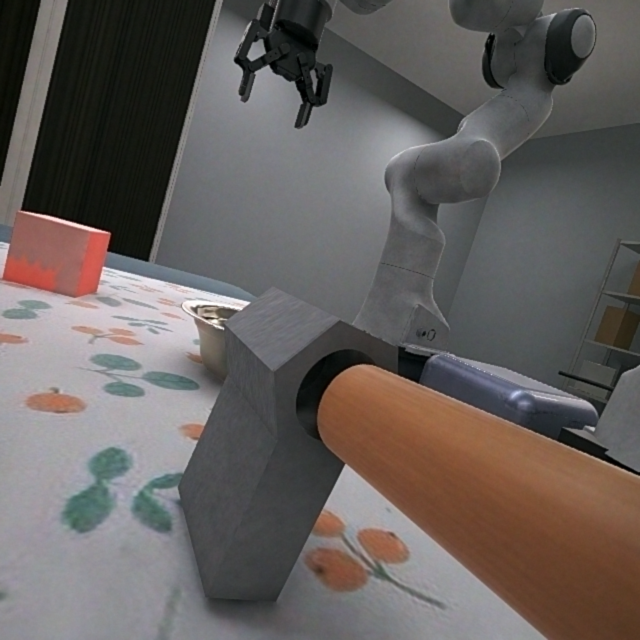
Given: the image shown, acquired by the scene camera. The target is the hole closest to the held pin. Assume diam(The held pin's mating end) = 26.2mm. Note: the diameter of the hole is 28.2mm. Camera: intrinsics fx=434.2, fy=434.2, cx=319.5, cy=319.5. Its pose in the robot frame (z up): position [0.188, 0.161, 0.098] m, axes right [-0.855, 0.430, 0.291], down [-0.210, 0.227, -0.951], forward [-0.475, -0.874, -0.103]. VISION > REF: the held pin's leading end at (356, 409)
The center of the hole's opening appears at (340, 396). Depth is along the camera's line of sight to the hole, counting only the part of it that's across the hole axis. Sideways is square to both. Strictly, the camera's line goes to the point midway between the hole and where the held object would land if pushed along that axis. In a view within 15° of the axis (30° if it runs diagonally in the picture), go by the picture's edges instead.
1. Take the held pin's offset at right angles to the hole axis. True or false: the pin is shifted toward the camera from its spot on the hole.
False

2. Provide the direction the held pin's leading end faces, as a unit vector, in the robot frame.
[0.00, -1.00, -0.08]

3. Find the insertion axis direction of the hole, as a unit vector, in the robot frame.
[0.00, -1.00, 0.00]

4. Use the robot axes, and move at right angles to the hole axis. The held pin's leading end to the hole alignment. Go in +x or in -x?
+x

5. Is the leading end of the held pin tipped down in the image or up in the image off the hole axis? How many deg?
Down, 4°

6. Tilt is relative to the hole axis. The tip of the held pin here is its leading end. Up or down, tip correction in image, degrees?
Up 4°
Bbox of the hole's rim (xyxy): [295, 349, 381, 441]
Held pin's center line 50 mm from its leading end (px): (509, 505)
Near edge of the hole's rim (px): (307, 369)
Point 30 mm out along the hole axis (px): (403, 446)
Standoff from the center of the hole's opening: 7 mm
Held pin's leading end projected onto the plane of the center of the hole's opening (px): (345, 400)
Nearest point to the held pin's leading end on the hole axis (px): (352, 405)
